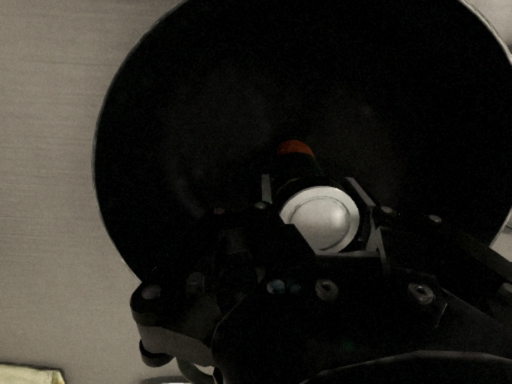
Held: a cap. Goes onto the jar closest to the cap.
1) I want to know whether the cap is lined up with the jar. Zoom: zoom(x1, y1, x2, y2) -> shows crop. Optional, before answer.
zoom(240, 110, 410, 280)
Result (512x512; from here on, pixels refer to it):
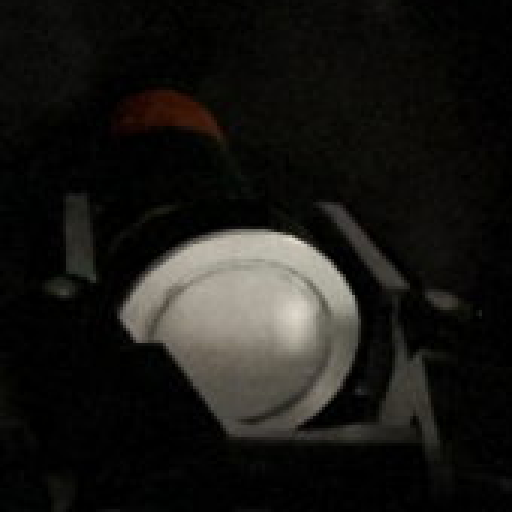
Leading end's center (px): (216, 304)
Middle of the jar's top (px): (186, 279)
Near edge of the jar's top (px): (164, 204)
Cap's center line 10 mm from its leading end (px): (229, 332)
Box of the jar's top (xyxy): [100, 201, 272, 350]
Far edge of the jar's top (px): (205, 347)
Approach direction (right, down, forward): [0.02, -0.47, 0.88]
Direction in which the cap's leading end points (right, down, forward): [-0.02, -0.40, 0.91]
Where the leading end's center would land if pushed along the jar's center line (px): (195, 236)
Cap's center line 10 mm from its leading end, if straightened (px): (226, 335)
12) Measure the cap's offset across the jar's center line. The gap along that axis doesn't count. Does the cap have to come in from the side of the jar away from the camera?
No
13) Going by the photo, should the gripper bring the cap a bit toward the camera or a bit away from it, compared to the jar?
A bit away from the camera, 9.2 mm.
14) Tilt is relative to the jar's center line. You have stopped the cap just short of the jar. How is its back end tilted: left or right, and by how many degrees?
Right, 4°
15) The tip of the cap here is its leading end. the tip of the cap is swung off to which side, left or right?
left
